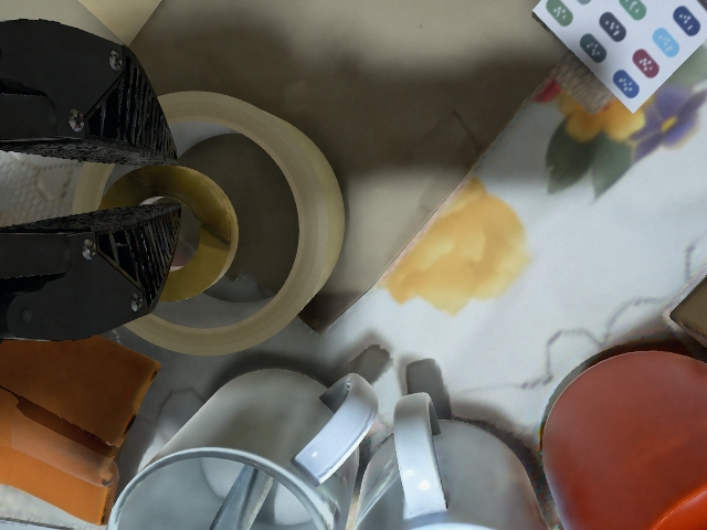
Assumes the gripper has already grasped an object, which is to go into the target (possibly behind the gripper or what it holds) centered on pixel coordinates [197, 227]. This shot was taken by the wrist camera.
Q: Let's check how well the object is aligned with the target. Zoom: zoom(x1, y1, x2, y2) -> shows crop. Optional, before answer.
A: zoom(0, 0, 440, 440)
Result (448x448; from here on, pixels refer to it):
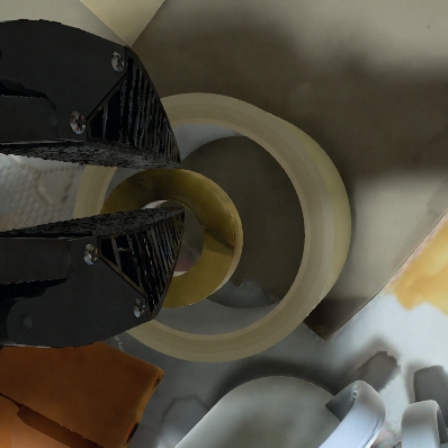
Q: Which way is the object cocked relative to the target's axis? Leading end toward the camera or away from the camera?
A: away
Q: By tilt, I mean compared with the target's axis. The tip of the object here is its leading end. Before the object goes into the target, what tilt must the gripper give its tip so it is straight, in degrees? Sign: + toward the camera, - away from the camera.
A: +3.6°
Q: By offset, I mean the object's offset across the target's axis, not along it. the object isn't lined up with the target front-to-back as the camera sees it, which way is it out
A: back, away from the camera
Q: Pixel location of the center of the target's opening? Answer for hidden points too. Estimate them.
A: (201, 232)
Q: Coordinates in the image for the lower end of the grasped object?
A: (177, 236)
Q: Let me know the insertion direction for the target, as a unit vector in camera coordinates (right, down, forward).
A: [0.11, -0.14, 0.98]
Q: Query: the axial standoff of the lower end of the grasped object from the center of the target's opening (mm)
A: 4.1
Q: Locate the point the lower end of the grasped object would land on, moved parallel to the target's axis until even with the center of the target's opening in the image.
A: (182, 235)
